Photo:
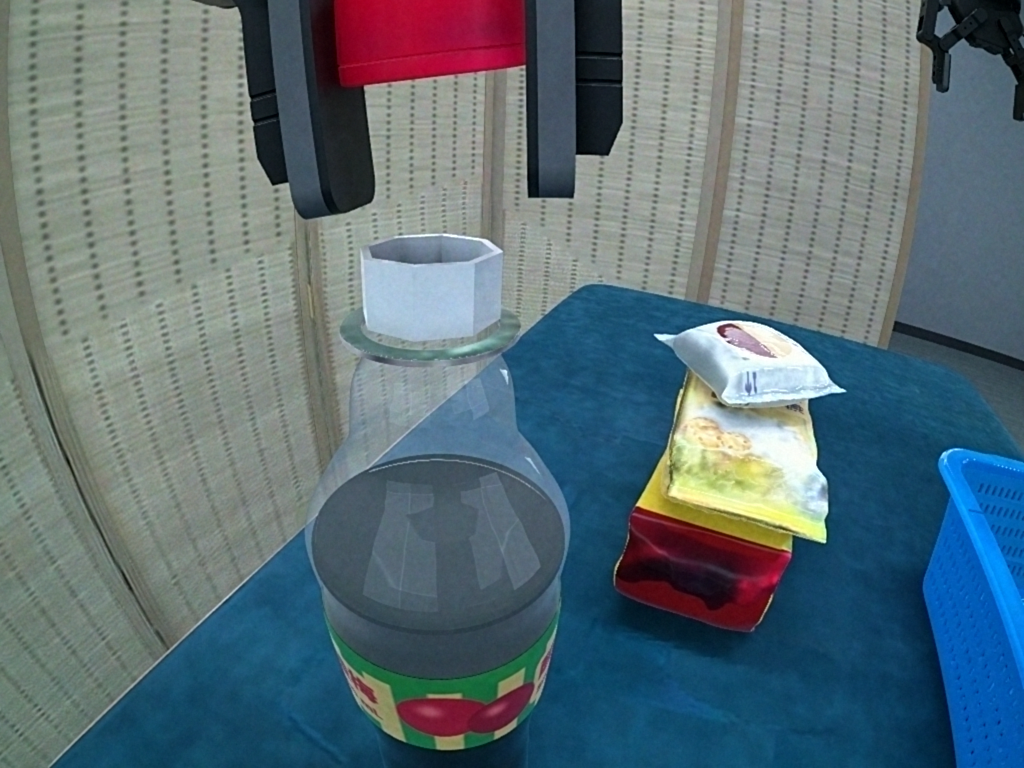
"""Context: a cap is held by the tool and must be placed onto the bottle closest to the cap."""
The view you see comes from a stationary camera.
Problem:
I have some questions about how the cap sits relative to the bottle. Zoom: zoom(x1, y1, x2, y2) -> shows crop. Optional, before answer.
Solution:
zoom(310, 0, 690, 380)
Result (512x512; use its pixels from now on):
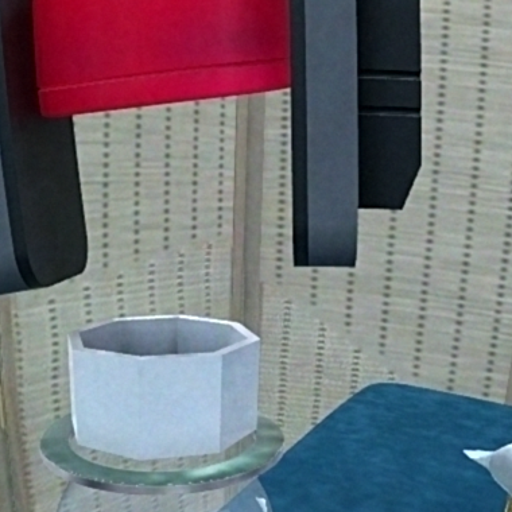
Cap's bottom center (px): [169, 95]
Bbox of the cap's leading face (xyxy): [41, 82, 298, 117]
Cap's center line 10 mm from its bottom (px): [161, 16]
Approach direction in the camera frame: [-0.05, 0.88, 0.47]
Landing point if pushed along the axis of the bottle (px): [164, 334]
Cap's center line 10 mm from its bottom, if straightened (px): [172, 17]
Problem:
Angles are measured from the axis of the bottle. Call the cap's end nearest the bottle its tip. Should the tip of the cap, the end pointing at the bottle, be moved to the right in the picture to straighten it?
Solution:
No
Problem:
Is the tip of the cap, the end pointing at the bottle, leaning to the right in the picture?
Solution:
Yes
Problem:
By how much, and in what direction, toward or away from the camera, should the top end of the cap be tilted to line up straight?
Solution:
9° away from the camera
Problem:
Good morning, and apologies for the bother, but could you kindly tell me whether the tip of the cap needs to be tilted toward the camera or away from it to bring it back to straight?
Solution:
Toward
